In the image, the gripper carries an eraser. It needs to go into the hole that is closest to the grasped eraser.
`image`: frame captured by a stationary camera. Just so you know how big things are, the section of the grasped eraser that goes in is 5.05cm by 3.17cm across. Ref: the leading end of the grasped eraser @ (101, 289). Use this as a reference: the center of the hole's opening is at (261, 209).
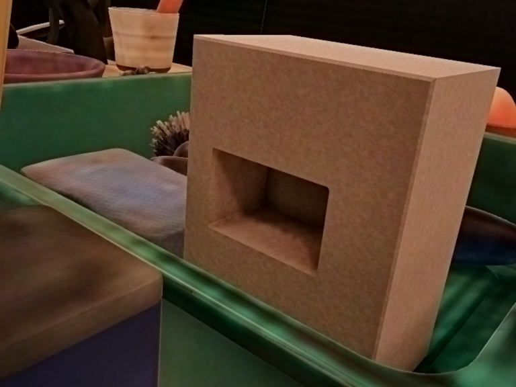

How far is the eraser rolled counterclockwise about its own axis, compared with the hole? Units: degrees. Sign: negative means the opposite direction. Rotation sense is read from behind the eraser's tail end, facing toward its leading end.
-0.2
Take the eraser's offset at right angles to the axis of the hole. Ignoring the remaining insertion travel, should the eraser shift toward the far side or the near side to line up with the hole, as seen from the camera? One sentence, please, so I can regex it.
It should shift toward the far side.
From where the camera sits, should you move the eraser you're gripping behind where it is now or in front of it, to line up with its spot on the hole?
Behind
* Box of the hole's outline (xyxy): [207, 147, 330, 278]
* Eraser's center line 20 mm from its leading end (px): (24, 321)
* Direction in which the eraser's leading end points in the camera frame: [0.64, -0.22, 0.74]
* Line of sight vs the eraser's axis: 61.4°
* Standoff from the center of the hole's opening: 68 mm
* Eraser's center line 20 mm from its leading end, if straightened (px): (24, 322)
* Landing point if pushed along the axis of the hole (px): (270, 218)
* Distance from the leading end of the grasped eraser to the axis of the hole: 5 mm
